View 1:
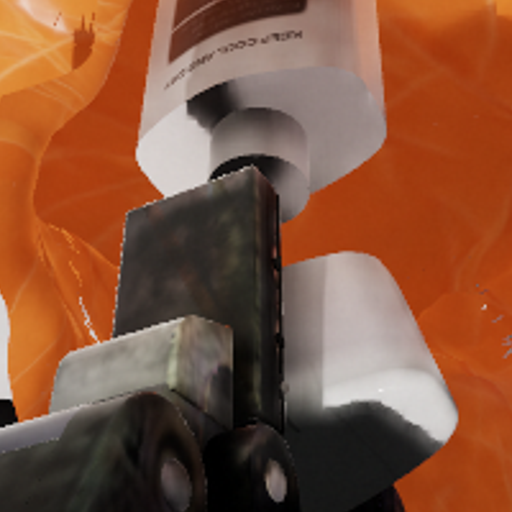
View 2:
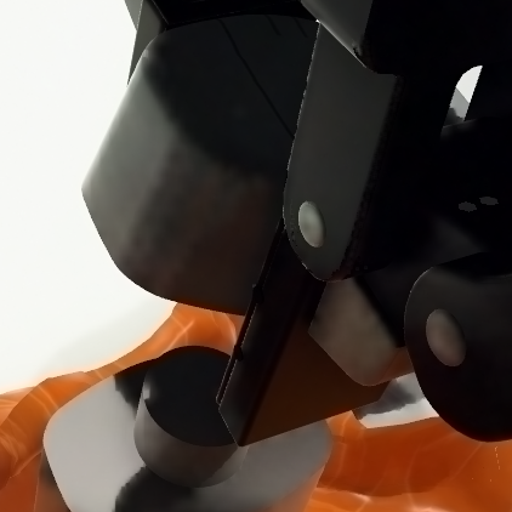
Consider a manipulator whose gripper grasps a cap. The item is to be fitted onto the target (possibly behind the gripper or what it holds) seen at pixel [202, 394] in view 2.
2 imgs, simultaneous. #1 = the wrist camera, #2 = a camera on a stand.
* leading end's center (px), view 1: [255, 351]
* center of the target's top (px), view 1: [257, 192]
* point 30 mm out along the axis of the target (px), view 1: [253, 338]
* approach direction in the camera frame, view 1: [0.01, -0.77, 0.63]
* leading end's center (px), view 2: [252, 224]
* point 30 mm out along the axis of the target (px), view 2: [242, 259]
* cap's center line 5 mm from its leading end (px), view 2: [270, 196]
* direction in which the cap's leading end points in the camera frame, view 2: [-0.35, 0.64, 0.68]
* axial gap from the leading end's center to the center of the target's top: 34 mm
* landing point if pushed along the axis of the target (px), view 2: [206, 381]
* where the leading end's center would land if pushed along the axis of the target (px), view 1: [260, 182]
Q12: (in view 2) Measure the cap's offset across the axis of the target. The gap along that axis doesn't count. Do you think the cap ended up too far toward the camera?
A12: No
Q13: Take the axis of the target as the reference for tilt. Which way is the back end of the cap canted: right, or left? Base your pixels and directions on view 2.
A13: It's canted right.
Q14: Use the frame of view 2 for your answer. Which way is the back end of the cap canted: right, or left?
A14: It's canted right.
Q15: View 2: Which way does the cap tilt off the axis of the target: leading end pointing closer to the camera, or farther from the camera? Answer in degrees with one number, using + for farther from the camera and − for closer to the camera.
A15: -7.0
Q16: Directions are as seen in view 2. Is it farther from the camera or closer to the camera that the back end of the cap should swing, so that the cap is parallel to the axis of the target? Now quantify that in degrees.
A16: closer, 7.0°
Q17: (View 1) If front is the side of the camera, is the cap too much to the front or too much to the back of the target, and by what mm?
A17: Too much to the front, 2 mm.
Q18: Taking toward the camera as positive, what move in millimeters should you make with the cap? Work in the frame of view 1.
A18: -2 mm
